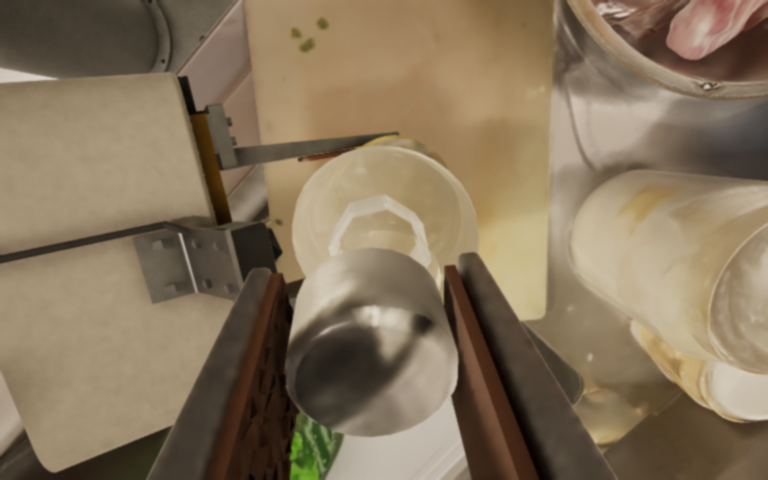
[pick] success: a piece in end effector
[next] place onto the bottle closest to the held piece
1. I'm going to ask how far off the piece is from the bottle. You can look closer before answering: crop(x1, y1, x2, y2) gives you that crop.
crop(150, 140, 490, 480)
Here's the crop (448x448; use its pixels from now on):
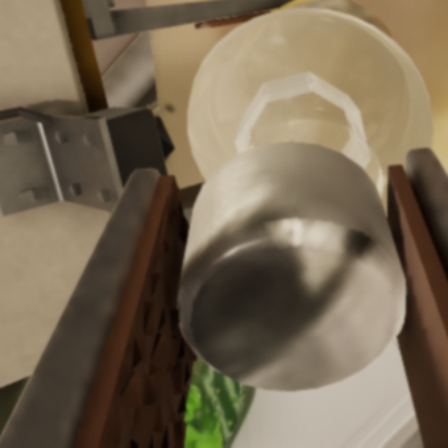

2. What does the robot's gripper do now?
Swing the piece's rear end 15° toward the camera, pivoting on its leading end. Move the piece 3 mm right and 7 mm toward the camera. Then push it straight on.

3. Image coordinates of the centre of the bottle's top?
(302, 150)

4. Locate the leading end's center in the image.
(288, 224)

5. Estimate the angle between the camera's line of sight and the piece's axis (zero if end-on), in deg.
38°

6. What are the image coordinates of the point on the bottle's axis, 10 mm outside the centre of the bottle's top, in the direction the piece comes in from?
(305, 167)

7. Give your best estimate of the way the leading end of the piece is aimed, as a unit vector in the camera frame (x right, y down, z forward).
[-0.07, -0.48, 0.87]

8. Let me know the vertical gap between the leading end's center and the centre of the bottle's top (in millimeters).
15 mm

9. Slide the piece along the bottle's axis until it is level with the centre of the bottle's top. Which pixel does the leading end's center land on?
(287, 191)

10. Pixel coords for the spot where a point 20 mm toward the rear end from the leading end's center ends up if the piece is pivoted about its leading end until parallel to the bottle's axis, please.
(291, 289)
